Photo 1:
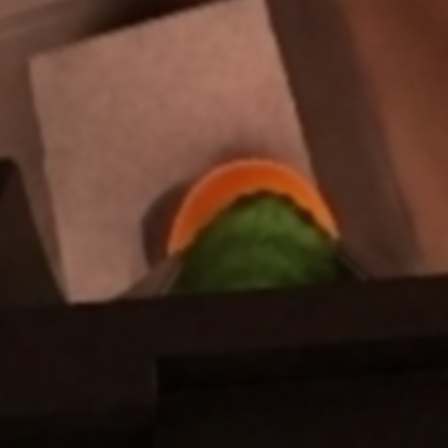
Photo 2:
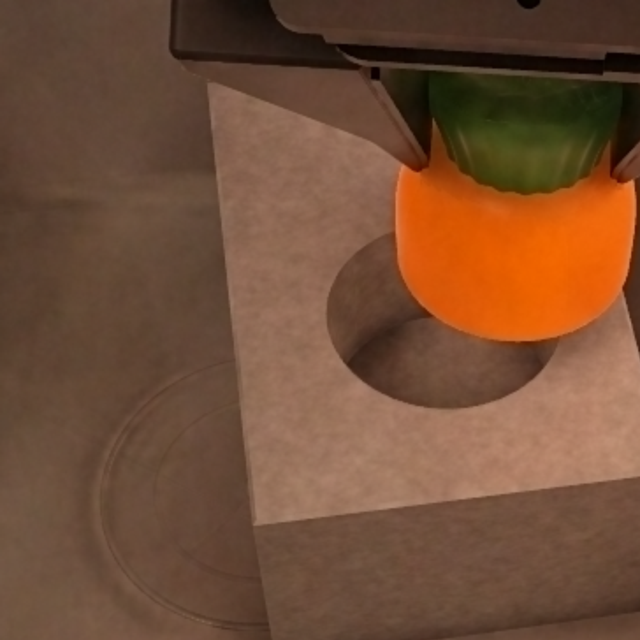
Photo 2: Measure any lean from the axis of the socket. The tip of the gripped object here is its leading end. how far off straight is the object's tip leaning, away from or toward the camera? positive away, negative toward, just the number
-5°
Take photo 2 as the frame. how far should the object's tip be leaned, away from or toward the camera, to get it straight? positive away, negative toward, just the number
+5°
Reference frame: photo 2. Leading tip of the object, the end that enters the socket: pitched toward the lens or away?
Toward the lens
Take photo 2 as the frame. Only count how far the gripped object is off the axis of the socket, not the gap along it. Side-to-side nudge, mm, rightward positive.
-10.7 mm
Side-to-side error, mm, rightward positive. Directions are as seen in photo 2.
10.7 mm
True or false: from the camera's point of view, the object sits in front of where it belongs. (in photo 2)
False
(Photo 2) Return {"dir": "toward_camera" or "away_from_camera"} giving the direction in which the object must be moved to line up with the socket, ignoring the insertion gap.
{"dir": "toward_camera"}
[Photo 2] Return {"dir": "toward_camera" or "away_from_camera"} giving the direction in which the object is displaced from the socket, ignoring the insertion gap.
{"dir": "away_from_camera"}
